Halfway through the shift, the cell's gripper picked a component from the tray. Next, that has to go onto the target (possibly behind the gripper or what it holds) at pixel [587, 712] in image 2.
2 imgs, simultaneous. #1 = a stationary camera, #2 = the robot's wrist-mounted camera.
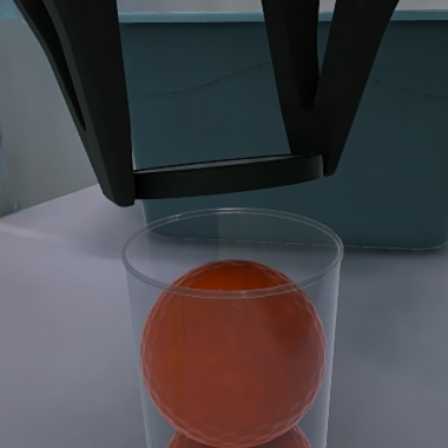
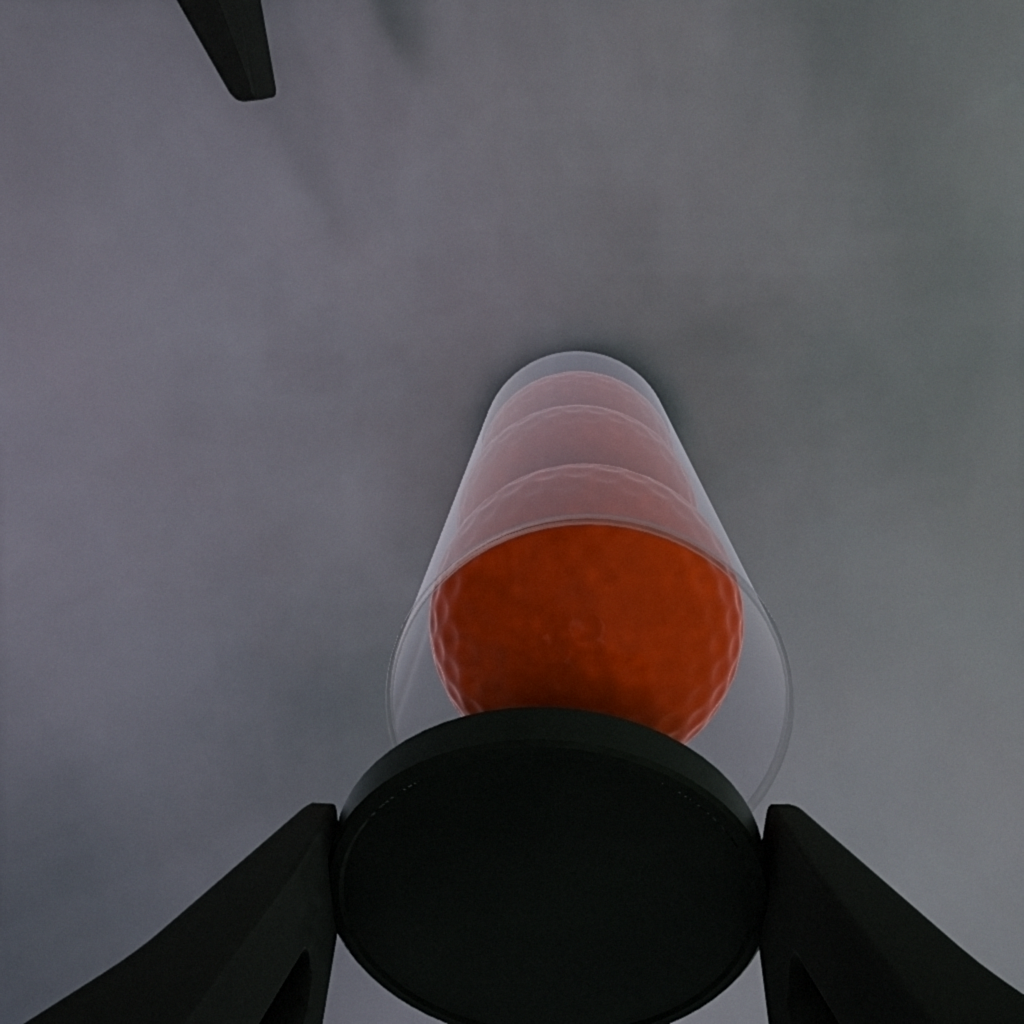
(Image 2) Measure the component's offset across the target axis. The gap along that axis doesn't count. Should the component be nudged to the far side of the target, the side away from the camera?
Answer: No
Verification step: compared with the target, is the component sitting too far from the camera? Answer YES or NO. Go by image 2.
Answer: YES
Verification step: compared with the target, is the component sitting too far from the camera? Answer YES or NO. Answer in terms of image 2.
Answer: YES
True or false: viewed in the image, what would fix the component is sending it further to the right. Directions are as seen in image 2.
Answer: True
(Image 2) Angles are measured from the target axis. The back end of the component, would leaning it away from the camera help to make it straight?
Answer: No
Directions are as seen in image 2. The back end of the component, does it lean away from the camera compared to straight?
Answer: Yes
